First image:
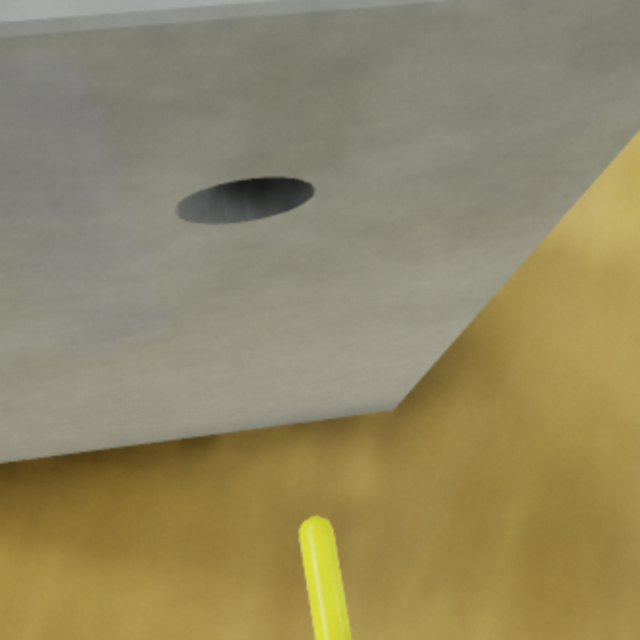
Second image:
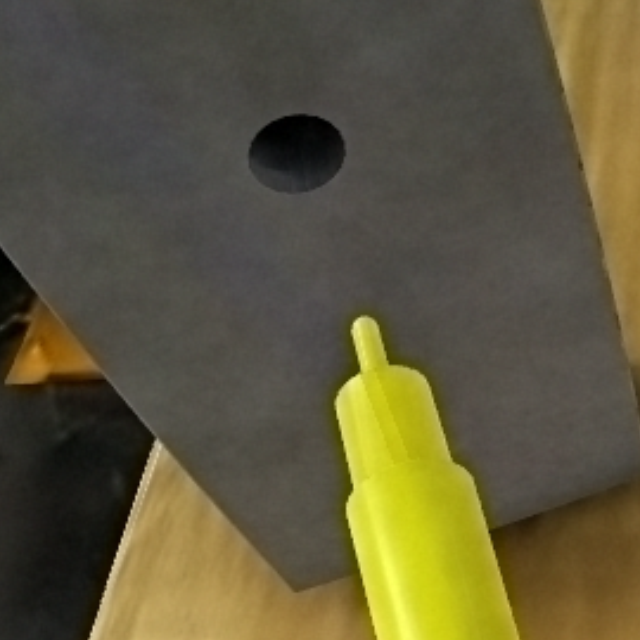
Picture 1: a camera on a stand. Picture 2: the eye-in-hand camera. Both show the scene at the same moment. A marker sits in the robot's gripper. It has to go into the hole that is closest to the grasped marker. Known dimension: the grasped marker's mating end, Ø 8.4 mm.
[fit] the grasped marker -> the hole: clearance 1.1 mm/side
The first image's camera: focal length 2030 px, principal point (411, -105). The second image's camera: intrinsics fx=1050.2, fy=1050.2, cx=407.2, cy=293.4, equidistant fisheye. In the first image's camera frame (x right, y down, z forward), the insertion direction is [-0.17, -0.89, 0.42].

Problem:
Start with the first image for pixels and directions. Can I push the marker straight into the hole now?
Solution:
Not yet. Shift the marker 0.16 cm to the left and 0.42 cm toward the viewer. Then guide it straight in.
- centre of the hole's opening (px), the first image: (244, 201)
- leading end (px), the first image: (313, 516)
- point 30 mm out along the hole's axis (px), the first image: (304, 617)
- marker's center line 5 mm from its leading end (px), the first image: (325, 587)
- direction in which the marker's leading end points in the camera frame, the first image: [-0.19, -0.90, 0.40]
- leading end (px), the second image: (362, 319)
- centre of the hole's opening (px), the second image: (296, 155)
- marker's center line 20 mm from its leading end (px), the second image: (407, 492)
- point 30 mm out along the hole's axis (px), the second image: (336, 360)
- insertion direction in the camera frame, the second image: [-0.19, -0.69, 0.69]
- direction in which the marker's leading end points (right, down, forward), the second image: [-0.21, -0.69, 0.69]
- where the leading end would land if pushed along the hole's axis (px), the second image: (329, 172)
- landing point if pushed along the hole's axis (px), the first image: (268, 213)
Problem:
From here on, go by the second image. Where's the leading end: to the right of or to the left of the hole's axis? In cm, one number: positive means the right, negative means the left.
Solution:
0.30
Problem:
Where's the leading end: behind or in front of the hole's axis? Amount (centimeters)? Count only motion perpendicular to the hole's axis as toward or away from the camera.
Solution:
behind, 0.33 cm
